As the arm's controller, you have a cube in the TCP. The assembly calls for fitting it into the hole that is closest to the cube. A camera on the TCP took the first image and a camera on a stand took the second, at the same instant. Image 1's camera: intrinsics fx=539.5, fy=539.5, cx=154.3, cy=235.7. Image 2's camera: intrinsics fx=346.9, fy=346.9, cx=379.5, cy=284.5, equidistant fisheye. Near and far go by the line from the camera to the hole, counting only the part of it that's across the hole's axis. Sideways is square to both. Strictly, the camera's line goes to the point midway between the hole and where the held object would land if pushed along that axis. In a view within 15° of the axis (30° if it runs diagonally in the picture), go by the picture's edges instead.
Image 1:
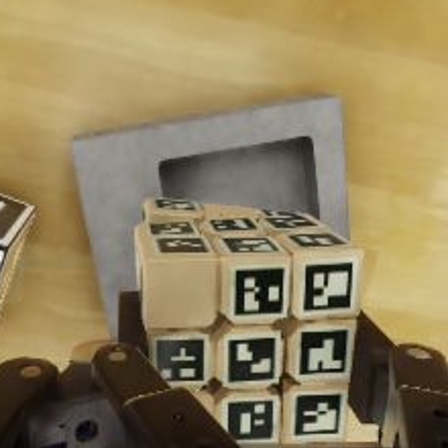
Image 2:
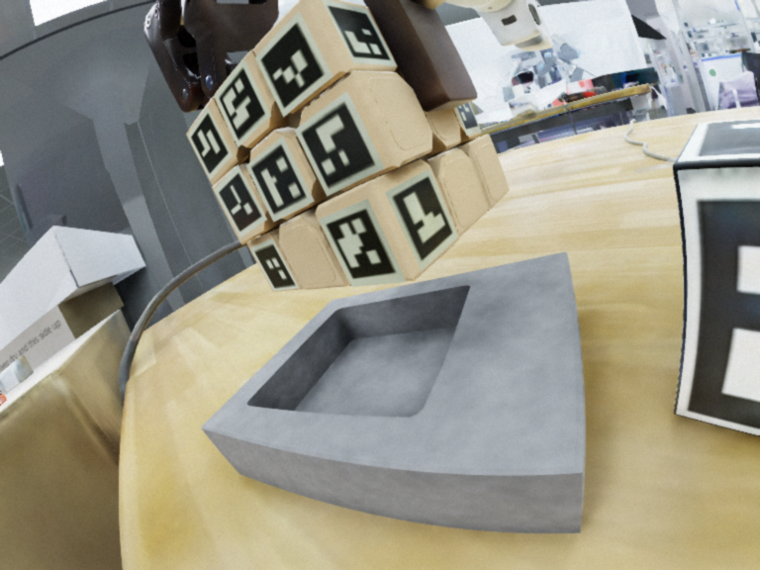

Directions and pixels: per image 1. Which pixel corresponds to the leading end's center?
(215, 280)
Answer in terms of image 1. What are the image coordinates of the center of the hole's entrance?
(244, 222)
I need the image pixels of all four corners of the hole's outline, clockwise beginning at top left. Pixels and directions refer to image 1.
(156, 161), (314, 134), (324, 279), (180, 303)
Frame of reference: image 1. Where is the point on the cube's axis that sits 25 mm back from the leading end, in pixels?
(227, 309)
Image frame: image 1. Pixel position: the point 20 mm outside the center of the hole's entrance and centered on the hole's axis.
(255, 237)
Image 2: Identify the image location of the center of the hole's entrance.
(363, 344)
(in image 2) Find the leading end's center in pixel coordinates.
(393, 241)
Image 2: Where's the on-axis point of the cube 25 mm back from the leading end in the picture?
(357, 159)
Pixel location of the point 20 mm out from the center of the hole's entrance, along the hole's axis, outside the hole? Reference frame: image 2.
(335, 287)
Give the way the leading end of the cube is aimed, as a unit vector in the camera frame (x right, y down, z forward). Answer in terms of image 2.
[0.39, 0.87, 0.31]
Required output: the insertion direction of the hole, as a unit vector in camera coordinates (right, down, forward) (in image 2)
[0.38, 0.87, 0.30]
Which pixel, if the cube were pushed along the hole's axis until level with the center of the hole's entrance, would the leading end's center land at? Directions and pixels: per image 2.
(424, 317)
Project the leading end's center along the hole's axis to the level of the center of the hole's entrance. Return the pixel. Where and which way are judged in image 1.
(206, 256)
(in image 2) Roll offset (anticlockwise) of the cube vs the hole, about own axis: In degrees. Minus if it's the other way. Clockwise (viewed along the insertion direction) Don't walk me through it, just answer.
-15
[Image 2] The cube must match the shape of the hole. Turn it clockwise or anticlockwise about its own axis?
anticlockwise
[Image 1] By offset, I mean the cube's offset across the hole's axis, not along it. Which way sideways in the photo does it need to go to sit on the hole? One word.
right
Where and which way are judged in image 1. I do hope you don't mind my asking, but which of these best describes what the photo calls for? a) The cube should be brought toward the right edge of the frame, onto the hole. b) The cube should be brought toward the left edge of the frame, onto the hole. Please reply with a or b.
a
